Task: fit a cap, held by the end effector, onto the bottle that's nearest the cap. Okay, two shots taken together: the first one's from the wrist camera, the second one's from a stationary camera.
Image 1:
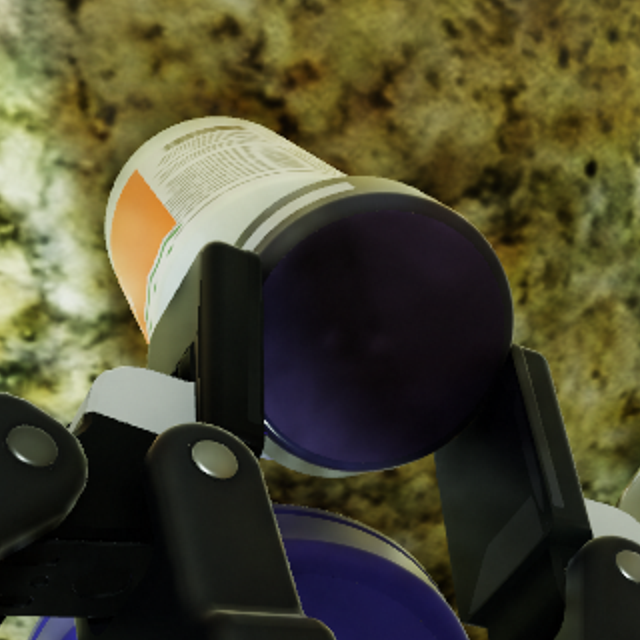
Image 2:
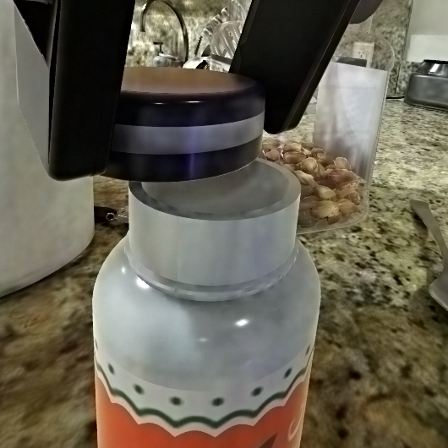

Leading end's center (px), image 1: [349, 310]
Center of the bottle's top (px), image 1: [348, 369]
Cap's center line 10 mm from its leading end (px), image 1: [369, 330]
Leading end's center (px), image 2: [170, 144]
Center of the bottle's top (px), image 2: [217, 178]
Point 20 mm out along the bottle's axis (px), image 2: [223, 85]
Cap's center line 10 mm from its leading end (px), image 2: [170, 99]
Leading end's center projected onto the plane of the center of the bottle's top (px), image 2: [169, 169]
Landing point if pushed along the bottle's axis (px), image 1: [337, 299]

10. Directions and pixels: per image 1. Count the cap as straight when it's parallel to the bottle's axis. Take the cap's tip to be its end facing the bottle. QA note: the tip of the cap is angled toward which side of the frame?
Right

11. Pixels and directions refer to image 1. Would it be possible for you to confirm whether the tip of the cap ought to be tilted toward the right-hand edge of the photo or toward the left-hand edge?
It ought to be tilted toward the left-hand edge.

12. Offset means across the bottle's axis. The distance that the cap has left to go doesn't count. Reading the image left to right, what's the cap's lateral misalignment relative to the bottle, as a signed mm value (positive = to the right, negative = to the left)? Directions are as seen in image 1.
-1.7 mm

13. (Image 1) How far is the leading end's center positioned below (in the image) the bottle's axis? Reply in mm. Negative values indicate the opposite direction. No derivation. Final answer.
-11.2

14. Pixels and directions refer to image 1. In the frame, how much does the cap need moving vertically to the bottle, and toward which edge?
11.2 mm, toward the bottom edge
